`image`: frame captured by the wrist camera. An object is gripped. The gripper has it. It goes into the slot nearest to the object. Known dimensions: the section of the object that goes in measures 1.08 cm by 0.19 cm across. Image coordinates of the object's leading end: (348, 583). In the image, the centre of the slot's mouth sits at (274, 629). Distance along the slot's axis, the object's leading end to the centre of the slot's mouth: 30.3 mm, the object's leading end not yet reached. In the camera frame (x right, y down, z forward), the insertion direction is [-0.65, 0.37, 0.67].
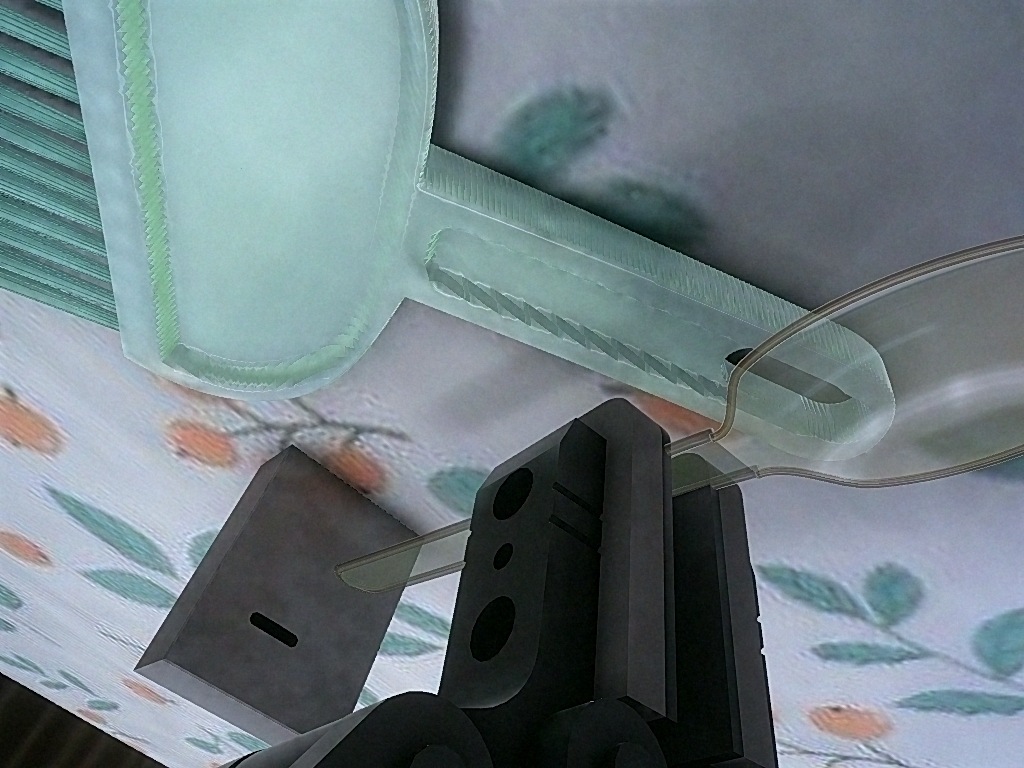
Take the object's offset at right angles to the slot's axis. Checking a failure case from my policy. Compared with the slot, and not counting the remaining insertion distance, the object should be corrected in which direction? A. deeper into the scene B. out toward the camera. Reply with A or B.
B

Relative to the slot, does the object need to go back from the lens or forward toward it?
Forward toward the lens, 2 mm.

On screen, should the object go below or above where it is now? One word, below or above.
below

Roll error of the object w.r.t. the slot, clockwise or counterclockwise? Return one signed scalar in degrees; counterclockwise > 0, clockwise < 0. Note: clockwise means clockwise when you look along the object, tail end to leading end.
6

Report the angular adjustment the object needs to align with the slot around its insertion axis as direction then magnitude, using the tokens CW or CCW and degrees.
CW 6

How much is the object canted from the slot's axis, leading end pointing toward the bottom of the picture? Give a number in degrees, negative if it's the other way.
-1

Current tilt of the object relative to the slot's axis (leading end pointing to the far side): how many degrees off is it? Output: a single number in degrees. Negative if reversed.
0

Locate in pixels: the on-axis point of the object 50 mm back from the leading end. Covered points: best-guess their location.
(524, 520)

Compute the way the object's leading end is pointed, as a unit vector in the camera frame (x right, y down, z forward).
[-0.65, 0.35, 0.68]

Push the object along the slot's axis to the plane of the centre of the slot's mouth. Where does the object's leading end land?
(276, 611)

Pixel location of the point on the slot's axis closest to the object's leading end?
(347, 603)

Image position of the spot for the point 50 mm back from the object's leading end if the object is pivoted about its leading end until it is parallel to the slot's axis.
(524, 514)

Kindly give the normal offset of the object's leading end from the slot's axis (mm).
4 mm
